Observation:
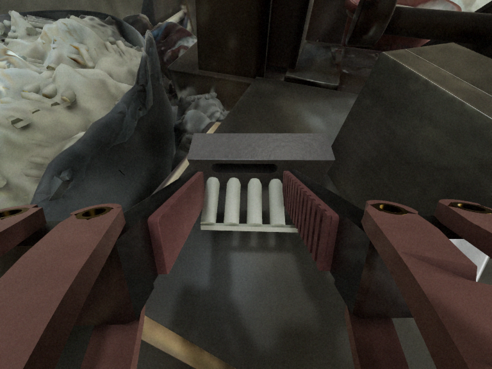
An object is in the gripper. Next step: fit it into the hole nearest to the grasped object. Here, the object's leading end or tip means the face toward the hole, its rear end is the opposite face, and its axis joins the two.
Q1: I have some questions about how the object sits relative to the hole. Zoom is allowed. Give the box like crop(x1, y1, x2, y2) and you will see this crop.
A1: crop(150, 100, 300, 250)
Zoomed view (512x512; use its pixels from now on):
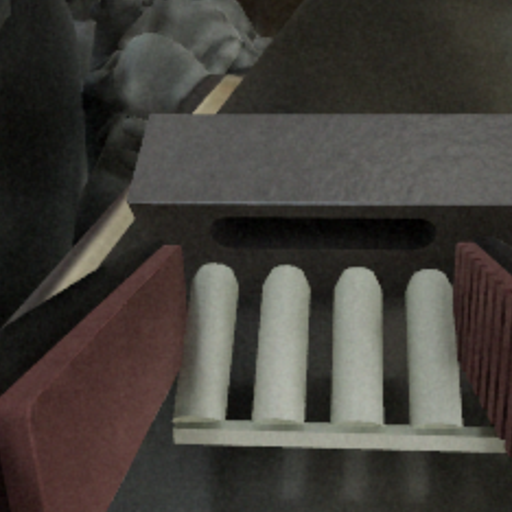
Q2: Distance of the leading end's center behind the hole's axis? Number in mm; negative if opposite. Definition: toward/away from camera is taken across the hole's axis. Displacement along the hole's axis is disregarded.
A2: -14
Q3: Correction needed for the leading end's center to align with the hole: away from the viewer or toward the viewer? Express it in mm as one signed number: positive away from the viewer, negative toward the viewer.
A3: 14
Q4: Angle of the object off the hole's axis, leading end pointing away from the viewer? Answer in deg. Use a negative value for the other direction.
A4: -6.4
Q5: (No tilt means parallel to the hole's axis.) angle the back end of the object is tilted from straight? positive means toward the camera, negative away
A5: -6.4°
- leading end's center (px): (322, 273)
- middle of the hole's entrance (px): (322, 234)
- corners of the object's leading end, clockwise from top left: (193, 261), (452, 267), (444, 285), (200, 279)
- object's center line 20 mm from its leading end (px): (319, 378)
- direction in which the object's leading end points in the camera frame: [0.03, -0.90, 0.43]
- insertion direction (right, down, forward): [0.02, -0.85, 0.53]
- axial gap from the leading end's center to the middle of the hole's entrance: 20 mm
